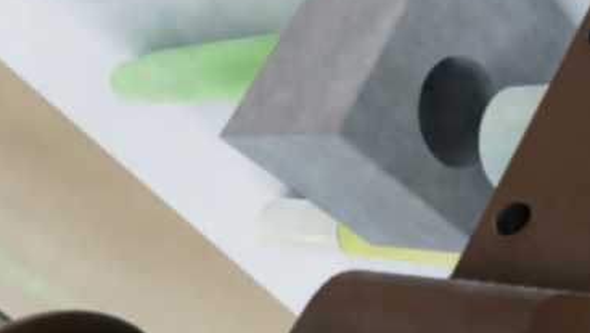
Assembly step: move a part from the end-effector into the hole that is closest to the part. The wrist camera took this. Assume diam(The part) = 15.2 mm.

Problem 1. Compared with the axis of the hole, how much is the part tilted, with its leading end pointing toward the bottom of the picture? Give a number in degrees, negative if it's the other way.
0

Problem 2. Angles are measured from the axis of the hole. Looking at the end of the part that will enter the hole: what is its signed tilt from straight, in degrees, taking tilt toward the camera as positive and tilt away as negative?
3°
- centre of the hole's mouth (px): (460, 111)
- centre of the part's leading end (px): (513, 141)
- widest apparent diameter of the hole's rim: 113 px
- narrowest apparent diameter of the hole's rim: 80 px
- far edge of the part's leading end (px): (545, 139)
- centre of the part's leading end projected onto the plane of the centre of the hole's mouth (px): (461, 141)
